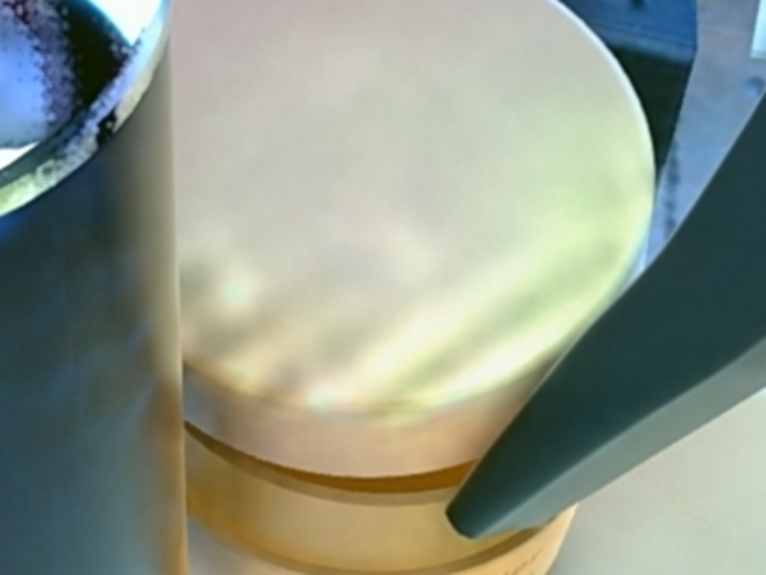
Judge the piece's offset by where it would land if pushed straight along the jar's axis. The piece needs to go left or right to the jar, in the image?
Right
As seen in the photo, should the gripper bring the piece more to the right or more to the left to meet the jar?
It should bring it more to the right.
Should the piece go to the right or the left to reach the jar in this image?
The right
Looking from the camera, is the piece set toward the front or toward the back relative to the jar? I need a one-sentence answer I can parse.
It is set toward the back.
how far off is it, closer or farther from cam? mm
farther, 2.7 mm
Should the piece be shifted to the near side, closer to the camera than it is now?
Yes
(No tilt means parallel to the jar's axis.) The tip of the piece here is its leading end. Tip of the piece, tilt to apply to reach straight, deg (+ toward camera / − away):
9°
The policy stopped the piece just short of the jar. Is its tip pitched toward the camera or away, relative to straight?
Its tip is pitched away from the camera.
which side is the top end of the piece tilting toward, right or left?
left
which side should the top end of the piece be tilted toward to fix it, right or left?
right
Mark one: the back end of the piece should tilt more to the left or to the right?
right
